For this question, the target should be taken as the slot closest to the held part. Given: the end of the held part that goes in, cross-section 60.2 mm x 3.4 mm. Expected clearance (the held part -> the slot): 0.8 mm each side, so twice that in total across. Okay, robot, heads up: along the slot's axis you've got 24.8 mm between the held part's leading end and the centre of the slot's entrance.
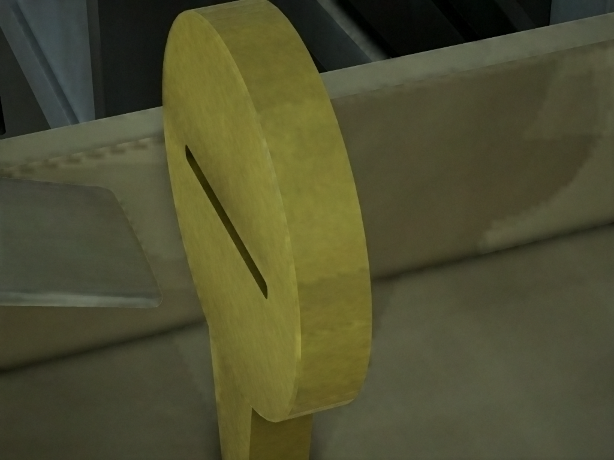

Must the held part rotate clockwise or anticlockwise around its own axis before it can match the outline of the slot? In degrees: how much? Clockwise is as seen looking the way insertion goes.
clockwise, 10 degrees
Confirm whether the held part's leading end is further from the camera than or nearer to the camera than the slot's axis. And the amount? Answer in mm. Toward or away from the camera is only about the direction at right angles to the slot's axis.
nearer, 13.8 mm
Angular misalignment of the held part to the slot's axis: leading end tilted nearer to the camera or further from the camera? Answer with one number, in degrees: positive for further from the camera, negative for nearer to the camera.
4
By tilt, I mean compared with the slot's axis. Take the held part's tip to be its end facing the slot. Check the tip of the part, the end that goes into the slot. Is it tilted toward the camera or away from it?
Away from it
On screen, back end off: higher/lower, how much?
Higher, 15°
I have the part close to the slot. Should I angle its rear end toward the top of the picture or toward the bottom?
Bottom
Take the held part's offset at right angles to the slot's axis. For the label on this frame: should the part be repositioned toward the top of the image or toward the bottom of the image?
Top
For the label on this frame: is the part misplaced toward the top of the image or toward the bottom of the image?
Bottom
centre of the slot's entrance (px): (224, 218)
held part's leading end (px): (139, 244)
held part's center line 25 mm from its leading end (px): (34, 239)
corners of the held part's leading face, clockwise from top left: (117, 190), (167, 293), (165, 305), (115, 201)
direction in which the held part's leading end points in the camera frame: [0.94, 0.05, 0.34]
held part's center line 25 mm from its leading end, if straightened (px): (35, 268)
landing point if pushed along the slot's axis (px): (239, 222)
